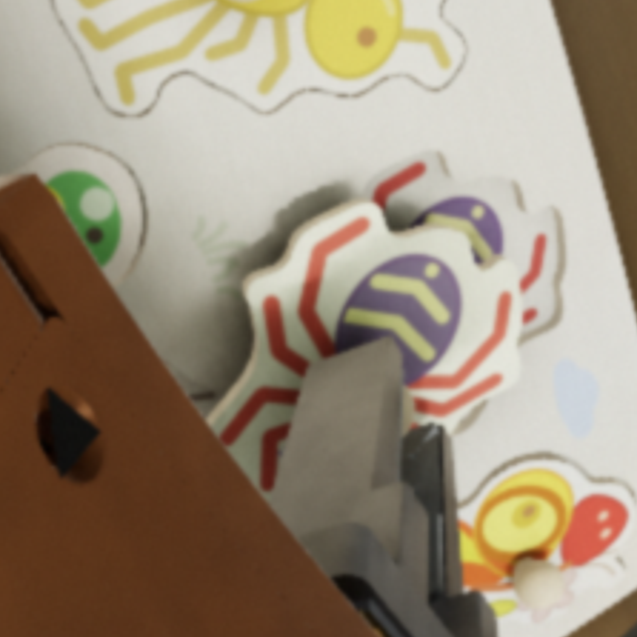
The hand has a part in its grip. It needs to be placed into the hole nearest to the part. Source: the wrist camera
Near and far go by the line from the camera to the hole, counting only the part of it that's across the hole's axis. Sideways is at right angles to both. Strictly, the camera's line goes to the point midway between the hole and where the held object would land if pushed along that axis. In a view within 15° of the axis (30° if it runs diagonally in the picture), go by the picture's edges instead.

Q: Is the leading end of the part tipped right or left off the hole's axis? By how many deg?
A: Left, 1°
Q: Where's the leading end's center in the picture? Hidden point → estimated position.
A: (371, 366)
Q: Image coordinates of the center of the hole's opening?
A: (434, 310)
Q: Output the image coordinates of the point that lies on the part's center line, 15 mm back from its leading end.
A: (402, 401)
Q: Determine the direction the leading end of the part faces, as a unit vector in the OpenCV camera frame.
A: [-0.43, -0.20, 0.88]
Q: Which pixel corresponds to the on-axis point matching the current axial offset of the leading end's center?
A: (456, 329)
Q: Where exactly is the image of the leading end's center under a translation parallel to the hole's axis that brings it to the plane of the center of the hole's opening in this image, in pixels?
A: (353, 345)
